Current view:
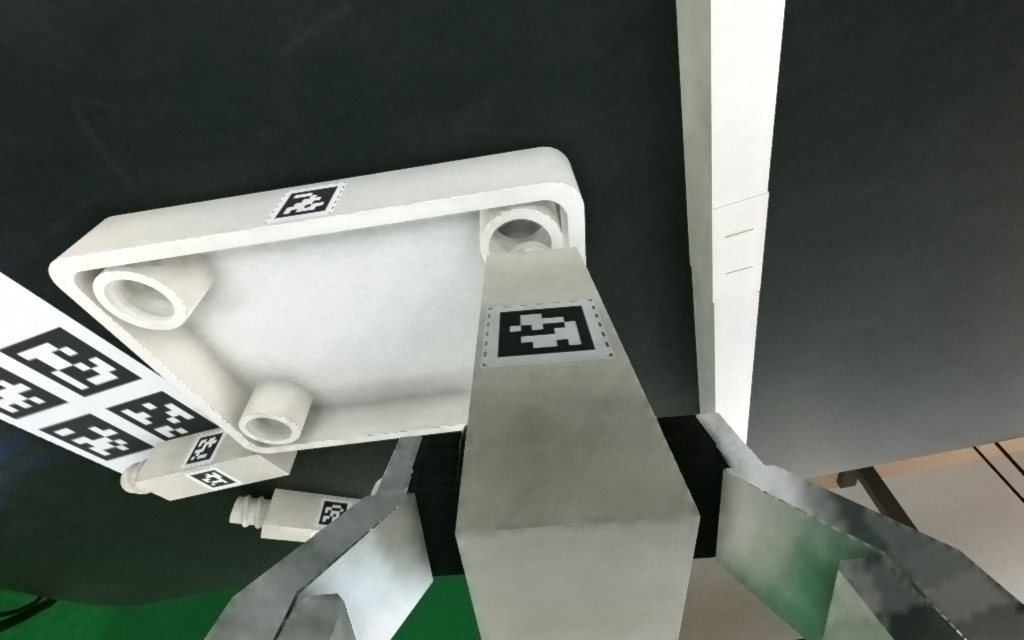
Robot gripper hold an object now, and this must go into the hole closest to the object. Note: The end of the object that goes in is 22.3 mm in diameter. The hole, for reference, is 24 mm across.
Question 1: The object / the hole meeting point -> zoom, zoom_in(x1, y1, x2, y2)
zoom_in(400, 180, 700, 480)
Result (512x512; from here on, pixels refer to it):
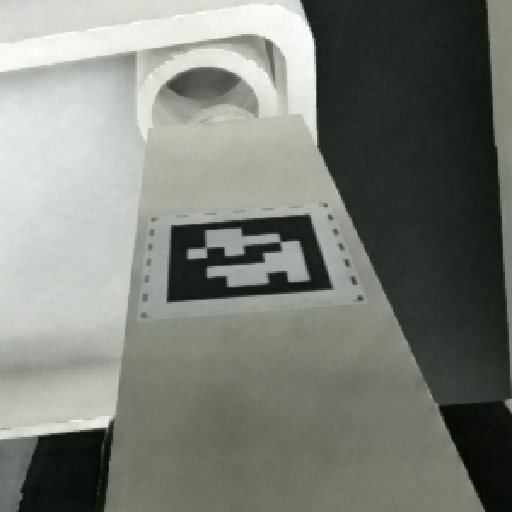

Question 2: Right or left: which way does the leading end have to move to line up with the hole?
left

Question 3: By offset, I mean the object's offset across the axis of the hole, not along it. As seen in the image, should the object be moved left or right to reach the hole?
Left

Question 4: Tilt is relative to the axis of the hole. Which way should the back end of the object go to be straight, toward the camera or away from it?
Away from the camera, by 15°.

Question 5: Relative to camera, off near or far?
Far

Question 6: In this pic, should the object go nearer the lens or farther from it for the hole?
Nearer

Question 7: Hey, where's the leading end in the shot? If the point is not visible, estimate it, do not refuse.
[223, 144]

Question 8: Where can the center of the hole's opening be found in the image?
[205, 113]

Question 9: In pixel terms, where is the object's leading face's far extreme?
[227, 183]

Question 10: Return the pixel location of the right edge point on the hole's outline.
[258, 106]

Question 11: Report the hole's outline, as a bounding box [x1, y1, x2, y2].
[152, 67, 258, 155]

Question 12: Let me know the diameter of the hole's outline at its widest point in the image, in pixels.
106

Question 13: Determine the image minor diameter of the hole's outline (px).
88

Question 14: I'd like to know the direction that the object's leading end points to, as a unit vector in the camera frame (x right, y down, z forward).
[-0.01, -0.48, 0.88]

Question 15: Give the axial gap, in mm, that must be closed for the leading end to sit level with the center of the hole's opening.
2 mm

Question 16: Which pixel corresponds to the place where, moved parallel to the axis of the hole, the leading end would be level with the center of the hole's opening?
[222, 138]

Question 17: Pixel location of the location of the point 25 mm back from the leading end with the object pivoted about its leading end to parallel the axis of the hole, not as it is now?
[232, 216]
